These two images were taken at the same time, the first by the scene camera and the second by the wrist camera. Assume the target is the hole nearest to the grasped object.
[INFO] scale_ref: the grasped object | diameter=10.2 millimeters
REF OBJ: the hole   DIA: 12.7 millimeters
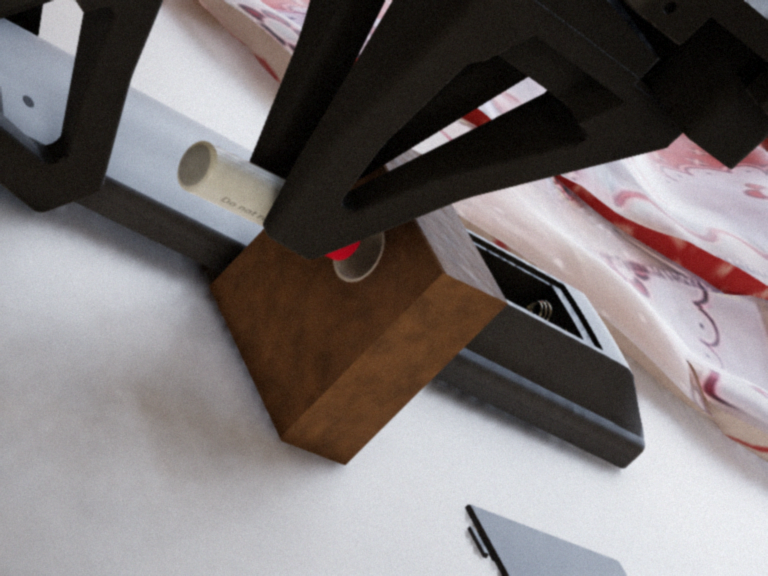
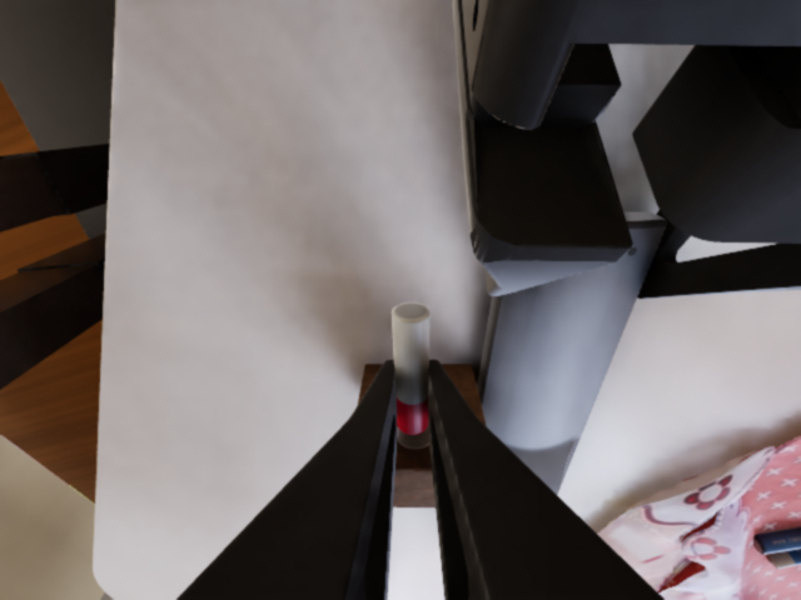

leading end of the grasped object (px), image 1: [349, 238]
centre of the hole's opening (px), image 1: [358, 249]
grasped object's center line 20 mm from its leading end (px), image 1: [281, 206]
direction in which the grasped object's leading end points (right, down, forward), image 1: [0.65, 0.30, 0.69]
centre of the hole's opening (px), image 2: [414, 431]
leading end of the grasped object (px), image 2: [412, 425]
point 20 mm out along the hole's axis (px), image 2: [414, 387]
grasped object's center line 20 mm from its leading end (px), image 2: [411, 379]
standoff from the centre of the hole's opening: 0.0047 m
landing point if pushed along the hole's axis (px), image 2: [412, 435]
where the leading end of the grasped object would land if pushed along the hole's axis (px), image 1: [364, 246]
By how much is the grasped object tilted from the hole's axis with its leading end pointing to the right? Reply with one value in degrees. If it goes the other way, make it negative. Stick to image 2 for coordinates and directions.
0
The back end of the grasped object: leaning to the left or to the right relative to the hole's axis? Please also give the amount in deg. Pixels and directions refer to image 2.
0°
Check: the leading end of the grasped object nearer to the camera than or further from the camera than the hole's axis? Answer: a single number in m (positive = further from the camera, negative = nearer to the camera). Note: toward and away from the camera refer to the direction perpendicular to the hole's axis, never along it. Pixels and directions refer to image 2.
-0.0015
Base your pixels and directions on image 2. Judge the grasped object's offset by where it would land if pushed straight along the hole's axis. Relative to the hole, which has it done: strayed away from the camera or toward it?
toward
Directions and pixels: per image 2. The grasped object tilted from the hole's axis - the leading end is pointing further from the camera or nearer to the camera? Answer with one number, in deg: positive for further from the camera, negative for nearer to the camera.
0
